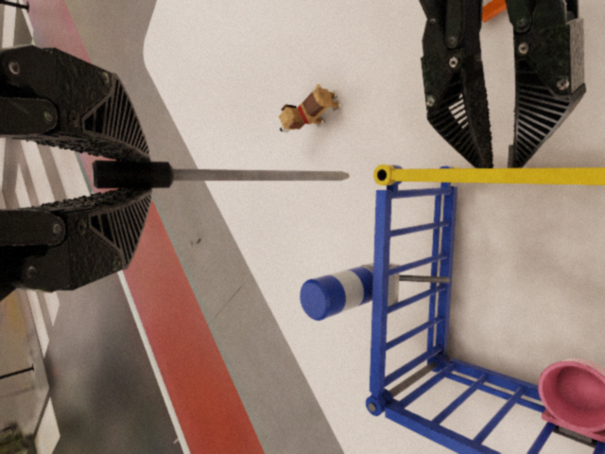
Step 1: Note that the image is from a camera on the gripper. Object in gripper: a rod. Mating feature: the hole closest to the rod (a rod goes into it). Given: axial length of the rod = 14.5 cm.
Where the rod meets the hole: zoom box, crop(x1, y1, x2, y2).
crop(280, 100, 410, 230)
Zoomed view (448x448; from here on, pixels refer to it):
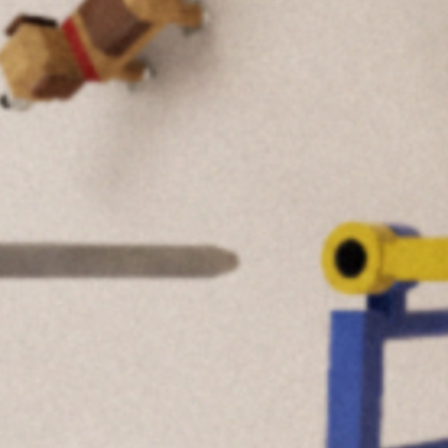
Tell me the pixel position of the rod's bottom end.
(233, 262)
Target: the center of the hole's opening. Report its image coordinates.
(350, 258)
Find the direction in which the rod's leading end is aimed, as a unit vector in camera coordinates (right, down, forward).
[0.86, -0.06, 0.51]
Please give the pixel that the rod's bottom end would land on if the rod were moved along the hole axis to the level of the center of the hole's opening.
(312, 261)
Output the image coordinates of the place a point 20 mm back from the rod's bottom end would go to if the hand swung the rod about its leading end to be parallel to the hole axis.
(161, 262)
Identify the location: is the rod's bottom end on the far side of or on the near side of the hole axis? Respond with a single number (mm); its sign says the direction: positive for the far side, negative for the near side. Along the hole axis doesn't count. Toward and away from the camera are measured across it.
8.9
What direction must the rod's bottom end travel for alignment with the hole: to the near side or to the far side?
Near side
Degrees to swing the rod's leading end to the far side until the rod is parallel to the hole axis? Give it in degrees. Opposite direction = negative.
14.0
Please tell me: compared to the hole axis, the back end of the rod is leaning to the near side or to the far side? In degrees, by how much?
14.0 deg to the far side
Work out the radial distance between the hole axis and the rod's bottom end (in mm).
9.0
